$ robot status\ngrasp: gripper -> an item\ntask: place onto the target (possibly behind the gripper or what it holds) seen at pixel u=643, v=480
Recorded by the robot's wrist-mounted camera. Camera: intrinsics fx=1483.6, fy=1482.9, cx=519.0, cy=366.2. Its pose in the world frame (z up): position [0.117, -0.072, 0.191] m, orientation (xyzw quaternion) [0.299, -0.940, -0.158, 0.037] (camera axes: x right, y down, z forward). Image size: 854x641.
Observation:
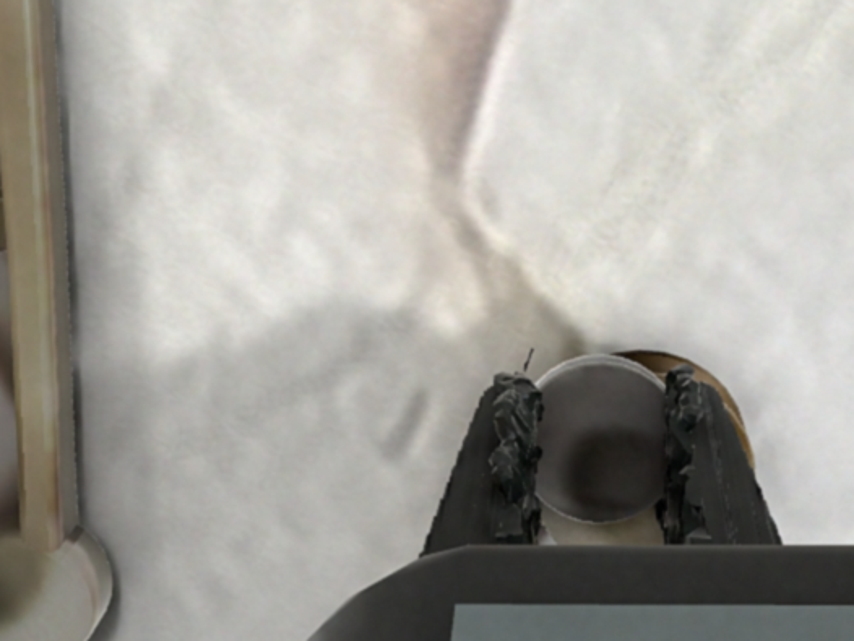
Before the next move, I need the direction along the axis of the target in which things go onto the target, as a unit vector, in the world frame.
[0.00, 0.00, -1.00]
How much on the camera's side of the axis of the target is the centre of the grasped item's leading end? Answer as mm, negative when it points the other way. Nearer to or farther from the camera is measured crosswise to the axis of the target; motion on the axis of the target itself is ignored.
6
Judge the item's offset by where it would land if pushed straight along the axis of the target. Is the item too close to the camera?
Yes.
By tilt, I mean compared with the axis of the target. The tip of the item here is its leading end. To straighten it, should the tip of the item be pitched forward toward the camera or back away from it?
The tip should be pitched forward toward the camera.
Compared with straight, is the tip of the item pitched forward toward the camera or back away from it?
The tip is pitched back away from the camera.
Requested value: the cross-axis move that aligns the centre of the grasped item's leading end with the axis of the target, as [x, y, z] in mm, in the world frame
[-7.3, 1.9, 0.0]
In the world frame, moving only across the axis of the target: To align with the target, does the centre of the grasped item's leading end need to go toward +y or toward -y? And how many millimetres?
+y, 2 mm
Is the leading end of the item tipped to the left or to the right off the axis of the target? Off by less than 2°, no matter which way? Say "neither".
neither
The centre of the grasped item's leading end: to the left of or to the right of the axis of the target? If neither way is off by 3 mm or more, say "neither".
left
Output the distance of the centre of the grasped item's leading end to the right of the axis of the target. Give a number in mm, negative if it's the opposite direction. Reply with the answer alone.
-4
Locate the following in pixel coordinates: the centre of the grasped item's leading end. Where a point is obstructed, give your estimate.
[599, 433]
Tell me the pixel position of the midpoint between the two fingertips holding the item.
[599, 408]
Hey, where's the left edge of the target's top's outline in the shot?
[531, 491]
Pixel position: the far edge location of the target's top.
[653, 581]
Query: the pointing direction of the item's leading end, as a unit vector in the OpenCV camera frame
[0.04, -0.24, 0.97]
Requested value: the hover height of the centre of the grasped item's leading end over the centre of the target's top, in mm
1 mm
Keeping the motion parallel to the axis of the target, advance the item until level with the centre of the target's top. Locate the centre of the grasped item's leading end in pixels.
[598, 428]
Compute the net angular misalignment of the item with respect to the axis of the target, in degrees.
5°
